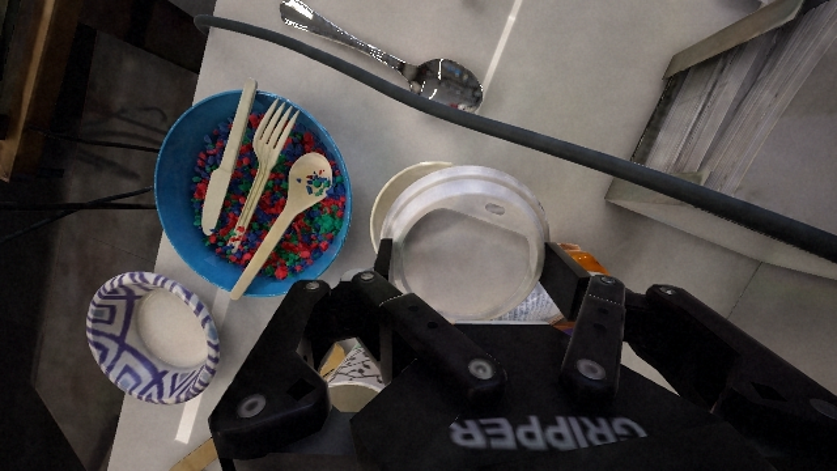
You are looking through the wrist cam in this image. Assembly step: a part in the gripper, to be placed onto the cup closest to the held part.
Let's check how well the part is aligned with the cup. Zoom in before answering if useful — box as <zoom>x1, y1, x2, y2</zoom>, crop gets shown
<zoom>240, 120, 570, 450</zoom>
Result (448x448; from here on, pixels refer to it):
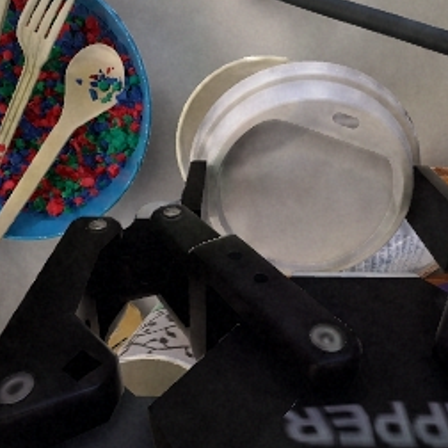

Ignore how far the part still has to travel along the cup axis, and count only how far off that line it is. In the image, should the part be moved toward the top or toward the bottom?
Top

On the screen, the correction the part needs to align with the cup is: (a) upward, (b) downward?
(a) upward

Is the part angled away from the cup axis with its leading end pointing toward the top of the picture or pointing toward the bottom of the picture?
Up

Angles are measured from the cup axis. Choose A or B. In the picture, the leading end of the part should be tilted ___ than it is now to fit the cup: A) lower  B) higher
A
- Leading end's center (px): (303, 175)
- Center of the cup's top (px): (264, 146)
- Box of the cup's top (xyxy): [175, 56, 355, 231]
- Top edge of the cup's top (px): (264, 54)
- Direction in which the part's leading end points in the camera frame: [0.03, -0.42, 0.91]
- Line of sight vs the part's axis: 28.2°

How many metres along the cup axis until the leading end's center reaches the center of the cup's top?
Unclear from nearly end-on: roughly 0.035 to 0.058 m. A look from the side would settle it.
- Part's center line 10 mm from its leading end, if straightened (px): (304, 180)
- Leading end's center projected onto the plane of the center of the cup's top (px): (298, 159)
